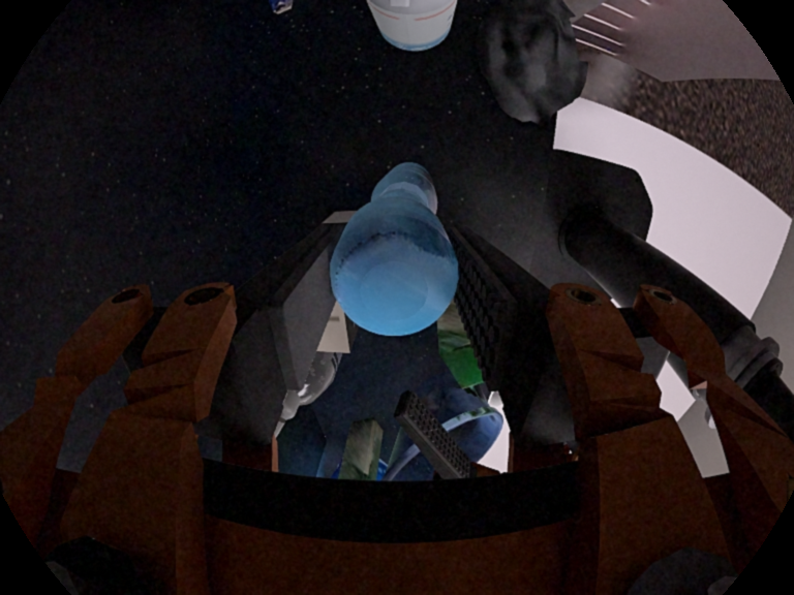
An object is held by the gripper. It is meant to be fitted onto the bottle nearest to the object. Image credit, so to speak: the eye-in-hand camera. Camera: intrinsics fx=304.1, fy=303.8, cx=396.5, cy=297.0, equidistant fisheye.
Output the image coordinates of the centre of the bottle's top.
(400, 217)

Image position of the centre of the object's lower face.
(394, 248)

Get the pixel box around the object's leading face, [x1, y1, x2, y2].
[341, 196, 446, 294]

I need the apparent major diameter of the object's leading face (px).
105

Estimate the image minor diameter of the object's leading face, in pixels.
97

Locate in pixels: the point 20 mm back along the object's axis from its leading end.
(394, 272)

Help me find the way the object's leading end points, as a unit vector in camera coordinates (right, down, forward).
[0.00, -0.50, 0.86]

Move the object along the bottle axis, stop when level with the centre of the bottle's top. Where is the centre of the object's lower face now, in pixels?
(404, 211)

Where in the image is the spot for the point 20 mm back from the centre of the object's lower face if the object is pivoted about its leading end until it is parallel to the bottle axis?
(388, 271)

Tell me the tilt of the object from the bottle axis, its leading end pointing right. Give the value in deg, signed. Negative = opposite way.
-4.8

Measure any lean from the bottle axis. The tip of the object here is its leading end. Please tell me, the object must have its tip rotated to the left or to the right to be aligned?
To the right.

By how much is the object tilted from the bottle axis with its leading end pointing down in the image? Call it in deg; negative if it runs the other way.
-0.9

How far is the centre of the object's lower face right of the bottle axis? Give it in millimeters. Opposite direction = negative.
2.2

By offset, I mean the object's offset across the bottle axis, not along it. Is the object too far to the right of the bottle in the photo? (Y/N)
Y

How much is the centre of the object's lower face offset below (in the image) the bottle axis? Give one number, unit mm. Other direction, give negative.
-3.8

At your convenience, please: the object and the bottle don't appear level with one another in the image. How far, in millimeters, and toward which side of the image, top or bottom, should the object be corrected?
Toward the bottom, 3.8 mm

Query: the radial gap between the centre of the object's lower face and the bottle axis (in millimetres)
4.4
